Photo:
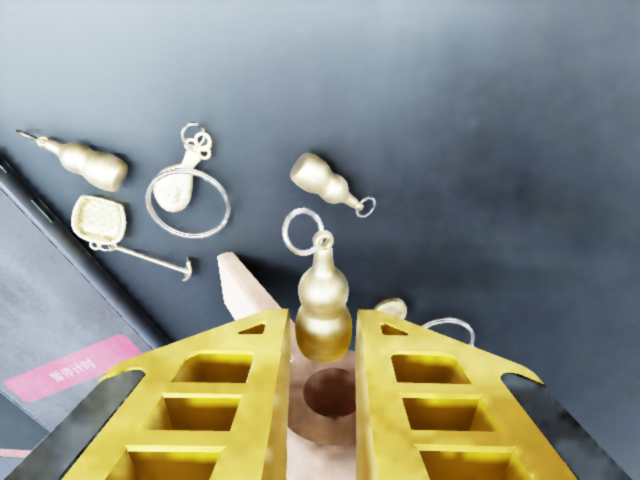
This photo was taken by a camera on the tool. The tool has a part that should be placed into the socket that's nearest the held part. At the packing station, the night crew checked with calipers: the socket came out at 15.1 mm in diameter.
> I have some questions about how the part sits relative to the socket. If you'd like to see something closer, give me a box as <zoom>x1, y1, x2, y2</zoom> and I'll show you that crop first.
<zoom>140, 120, 500, 480</zoom>
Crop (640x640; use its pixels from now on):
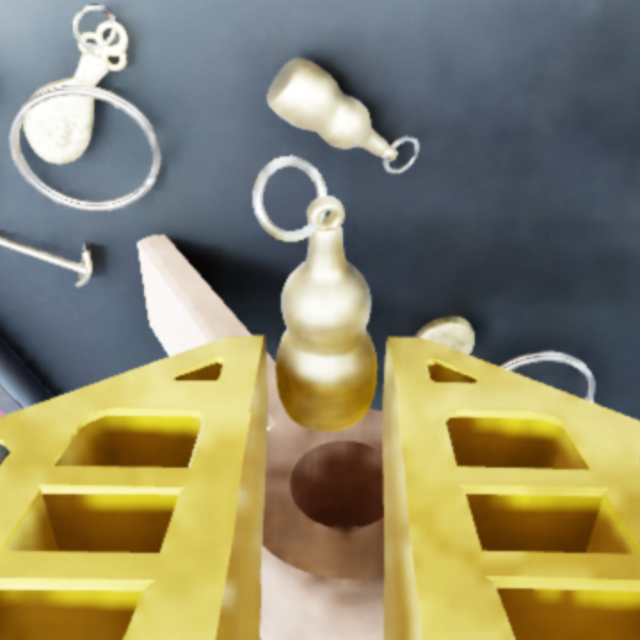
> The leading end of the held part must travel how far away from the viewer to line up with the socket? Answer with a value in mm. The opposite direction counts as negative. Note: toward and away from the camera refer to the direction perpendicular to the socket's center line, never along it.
7.7
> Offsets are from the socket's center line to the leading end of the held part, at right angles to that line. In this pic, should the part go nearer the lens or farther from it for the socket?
Farther
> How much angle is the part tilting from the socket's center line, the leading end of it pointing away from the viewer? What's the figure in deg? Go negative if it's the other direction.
-1.4
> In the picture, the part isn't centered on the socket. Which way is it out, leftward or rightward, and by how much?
Leftward, 2.4 mm
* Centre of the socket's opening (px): (344, 482)
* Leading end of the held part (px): (326, 404)
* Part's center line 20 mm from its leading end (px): (325, 259)
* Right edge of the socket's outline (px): (399, 482)
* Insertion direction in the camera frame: [0.01, 0.86, 0.52]
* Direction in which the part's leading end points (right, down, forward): [0.01, 0.87, 0.50]
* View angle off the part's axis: 46.9°
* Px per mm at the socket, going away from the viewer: 5.8
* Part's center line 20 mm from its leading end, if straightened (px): (325, 261)
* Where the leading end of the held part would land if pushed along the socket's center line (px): (327, 529)
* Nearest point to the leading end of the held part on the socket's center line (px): (346, 359)
